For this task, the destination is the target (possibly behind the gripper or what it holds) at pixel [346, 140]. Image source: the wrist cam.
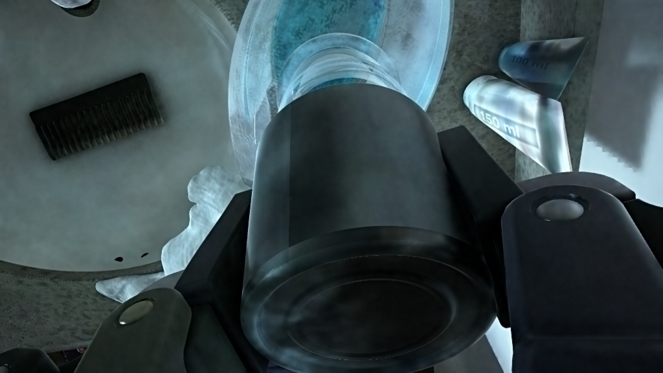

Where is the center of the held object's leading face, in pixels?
(348, 164)
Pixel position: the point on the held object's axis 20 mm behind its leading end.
(356, 226)
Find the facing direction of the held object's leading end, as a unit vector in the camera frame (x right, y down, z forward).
[-0.05, -0.65, 0.76]
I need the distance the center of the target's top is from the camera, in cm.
10.0 cm
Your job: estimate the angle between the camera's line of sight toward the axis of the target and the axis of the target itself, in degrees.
21
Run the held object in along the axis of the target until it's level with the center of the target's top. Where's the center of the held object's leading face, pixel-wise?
(346, 152)
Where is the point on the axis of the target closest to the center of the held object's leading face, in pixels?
(348, 151)
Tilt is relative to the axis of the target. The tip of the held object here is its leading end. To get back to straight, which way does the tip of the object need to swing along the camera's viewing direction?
Away from the camera
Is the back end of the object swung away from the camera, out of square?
Yes
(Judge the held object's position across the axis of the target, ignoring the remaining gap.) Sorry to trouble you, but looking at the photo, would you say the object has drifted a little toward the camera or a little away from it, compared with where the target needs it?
away
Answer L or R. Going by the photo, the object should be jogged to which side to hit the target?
R
